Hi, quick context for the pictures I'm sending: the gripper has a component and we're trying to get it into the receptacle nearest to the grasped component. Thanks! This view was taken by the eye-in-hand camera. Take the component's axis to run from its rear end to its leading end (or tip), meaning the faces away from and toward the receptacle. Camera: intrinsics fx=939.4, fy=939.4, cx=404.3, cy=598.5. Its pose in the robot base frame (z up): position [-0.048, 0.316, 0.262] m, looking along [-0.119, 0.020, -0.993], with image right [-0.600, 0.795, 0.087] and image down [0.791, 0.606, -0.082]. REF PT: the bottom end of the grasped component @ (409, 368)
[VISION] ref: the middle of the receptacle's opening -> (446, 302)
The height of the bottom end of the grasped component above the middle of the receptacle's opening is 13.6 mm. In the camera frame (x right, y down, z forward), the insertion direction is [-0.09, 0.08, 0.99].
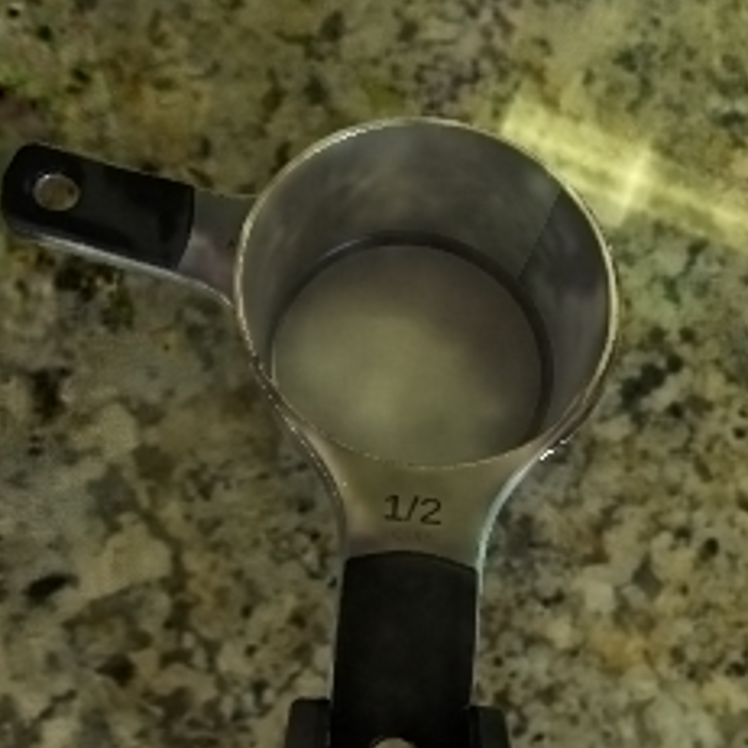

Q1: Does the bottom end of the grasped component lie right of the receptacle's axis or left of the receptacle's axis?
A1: left

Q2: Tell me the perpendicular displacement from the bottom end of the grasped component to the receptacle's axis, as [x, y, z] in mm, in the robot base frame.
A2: [-22.6, -4.5, 0.0]

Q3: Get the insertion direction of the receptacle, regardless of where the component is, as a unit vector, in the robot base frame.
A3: [0.00, 0.00, -1.00]

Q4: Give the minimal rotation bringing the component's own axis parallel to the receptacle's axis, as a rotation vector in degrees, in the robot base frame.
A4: [-3, 5, 0]

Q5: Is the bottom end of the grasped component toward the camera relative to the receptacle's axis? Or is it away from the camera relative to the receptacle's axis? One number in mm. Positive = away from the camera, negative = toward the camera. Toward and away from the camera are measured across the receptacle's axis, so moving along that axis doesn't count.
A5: -22.8

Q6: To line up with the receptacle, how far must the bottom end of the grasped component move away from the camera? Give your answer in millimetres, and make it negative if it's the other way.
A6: +22.8

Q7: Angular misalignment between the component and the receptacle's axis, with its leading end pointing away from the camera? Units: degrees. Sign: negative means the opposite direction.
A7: -6

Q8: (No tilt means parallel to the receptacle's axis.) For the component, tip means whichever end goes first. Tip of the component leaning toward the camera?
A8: Yes

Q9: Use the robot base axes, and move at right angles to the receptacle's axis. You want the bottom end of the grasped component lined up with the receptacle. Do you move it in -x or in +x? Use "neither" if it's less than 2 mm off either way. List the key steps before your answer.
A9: Move right ≈ 3.5 mm, along [-0.34, 0.94, 0.00]
Move away from the camera ≈ 22.8 mm, along [-0.94, -0.34, 0.00]
x: 3.5 × -0.34 + 22.8 × -0.94 = -22.6 mm
=> -x

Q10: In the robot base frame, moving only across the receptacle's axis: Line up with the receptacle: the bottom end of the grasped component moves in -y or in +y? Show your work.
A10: Move right ≈ 3.5 mm, along [-0.34, 0.94, 0.00]
Move away from the camera ≈ 22.8 mm, along [-0.94, -0.34, 0.00]
y: 3.5 × 0.94 + 22.8 × -0.34 = -4.5 mm
=> -y
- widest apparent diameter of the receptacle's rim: 354 px
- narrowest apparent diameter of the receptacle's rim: 335 px
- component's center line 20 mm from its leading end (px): (419, 325)
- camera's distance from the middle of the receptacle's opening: 23.5 cm
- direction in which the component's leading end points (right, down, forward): [-0.10, 0.19, 0.98]
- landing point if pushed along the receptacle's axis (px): (404, 386)
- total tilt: 6 degrees
